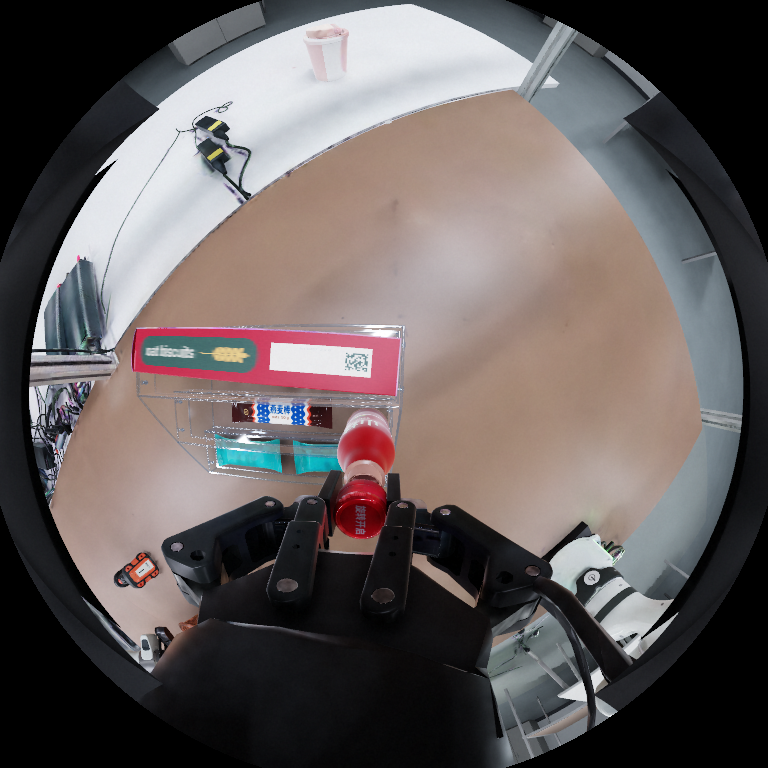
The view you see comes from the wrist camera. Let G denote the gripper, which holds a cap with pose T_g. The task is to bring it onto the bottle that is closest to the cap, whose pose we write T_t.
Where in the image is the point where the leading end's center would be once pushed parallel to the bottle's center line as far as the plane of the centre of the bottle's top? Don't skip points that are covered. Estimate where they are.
[364, 483]
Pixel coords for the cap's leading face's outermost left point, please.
[337, 498]
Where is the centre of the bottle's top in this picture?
[363, 490]
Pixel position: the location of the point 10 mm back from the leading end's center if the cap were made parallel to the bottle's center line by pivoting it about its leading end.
[362, 509]
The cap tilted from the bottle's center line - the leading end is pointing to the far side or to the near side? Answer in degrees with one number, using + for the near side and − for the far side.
+2.8
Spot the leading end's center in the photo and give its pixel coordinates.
[362, 500]
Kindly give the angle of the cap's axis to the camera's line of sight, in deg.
31.1
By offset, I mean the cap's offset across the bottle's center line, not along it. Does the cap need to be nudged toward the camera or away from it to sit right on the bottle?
Away from it
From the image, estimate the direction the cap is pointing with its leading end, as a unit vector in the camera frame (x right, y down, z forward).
[-0.01, -0.12, 0.99]
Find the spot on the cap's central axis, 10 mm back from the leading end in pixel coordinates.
[361, 510]
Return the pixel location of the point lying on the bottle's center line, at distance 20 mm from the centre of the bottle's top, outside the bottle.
[362, 505]
